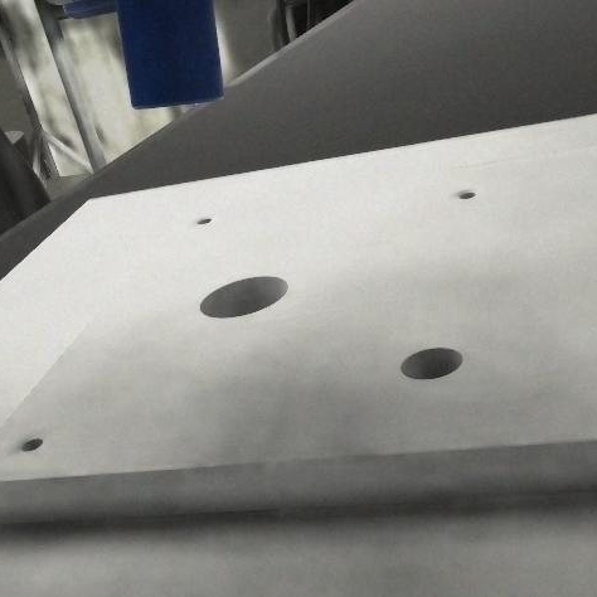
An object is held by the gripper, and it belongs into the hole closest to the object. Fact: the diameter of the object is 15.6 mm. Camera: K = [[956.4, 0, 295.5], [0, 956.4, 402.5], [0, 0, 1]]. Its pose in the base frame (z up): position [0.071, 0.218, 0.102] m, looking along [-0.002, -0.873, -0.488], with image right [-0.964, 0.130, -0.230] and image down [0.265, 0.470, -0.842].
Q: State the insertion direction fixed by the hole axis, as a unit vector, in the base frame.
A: [0.00, 0.00, -1.00]

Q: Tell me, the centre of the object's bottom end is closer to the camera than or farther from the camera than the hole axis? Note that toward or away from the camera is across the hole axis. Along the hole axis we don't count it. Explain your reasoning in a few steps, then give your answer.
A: Lower end at [178, 104], hole at [244, 296]
Gap along the axis ≈ 35.5 mm
Pushed straight in, it lands at [234, 295]
Its miss has a component of 3.5 px farther from the camera
Scale that way ≈ 2.06 px/mm
Offset = 3.5 / 2.06 = 1.7 mm
So: Farther

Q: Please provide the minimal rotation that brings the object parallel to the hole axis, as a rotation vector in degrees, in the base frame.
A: [-10, 9, 0]

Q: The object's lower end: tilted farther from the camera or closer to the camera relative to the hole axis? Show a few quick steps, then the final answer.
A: If it were straight, the object would be seen about 79° from end-on
It's seen about 89° from end-on
Its top leans 89 - 79 = 10° farther from the camera, so its lower end points closer to the camera
So: Closer

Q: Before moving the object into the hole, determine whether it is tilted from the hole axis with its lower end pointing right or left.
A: Left

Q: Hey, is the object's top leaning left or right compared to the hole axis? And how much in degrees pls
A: 9° right

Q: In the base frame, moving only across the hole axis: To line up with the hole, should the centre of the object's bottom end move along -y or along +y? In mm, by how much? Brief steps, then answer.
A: Move right ≈ 1.7 mm, along [-1.00, -0.03, 0.00]
Move farther from the camera ≈ -1.7 mm, along [0.03, -1.00, 0.00]
y: 1.7 × -0.03 + -1.7 × -1.0 = 1.6 mm
So: 1.6 mm +y

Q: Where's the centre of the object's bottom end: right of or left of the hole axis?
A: Left

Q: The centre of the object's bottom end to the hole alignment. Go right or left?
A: Right
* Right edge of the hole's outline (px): [287, 283]
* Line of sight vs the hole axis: 68°
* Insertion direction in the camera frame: [0.23, 0.84, 0.49]
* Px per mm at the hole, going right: 5.4
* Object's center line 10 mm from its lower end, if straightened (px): [161, 43]
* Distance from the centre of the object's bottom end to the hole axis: 2.4 mm
